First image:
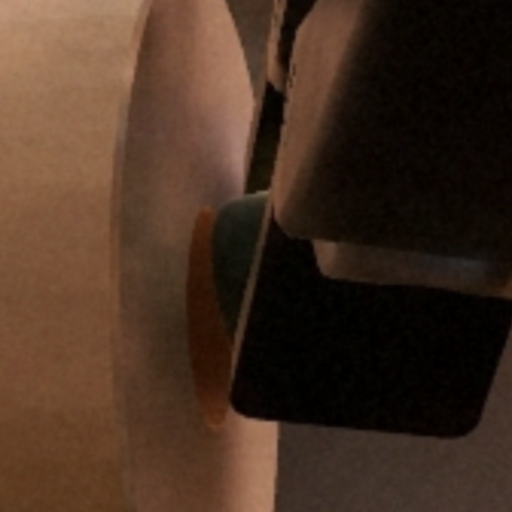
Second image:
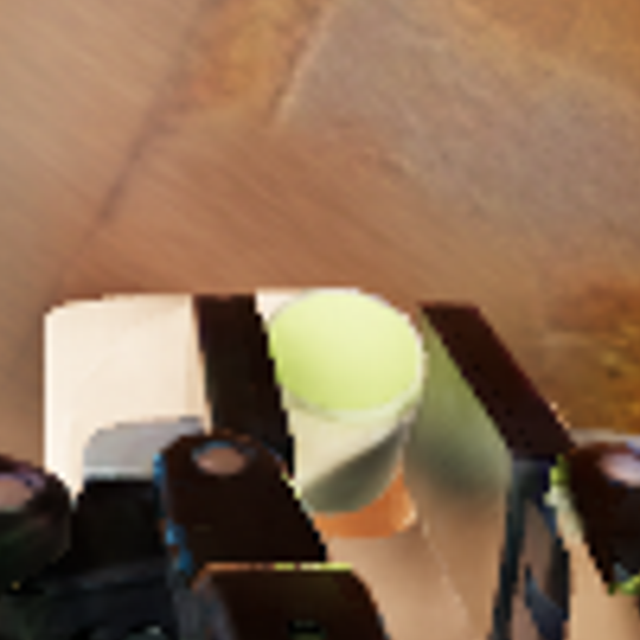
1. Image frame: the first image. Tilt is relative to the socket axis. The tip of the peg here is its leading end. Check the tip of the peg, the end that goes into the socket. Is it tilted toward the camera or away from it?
Away from it

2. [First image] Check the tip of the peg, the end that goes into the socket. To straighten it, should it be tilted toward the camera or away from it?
Toward the camera

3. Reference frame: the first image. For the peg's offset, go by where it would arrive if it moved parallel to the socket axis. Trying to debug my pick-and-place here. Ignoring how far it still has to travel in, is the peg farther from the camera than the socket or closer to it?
Farther

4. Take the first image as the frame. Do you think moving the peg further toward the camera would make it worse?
No

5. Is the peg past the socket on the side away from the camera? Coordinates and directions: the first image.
Yes

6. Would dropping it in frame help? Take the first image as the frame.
Yes

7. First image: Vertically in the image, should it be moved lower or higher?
Lower

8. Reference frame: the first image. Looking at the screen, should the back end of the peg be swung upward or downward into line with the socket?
downward

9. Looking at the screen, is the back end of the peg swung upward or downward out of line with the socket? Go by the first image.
upward
